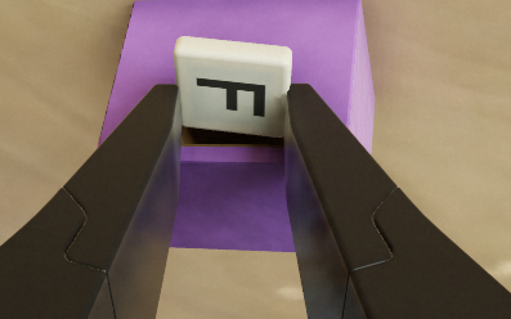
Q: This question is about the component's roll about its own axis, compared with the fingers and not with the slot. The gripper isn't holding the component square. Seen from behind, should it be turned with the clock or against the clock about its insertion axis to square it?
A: It should be turned against the clock.
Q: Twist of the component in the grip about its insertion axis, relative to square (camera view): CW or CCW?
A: CW
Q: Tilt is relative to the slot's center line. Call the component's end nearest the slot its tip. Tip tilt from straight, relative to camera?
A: 3° toward the camera.
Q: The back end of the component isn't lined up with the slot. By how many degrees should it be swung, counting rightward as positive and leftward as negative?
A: -13°
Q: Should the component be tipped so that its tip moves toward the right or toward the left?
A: Its tip should move toward the right.
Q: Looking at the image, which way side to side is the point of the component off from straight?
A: Left
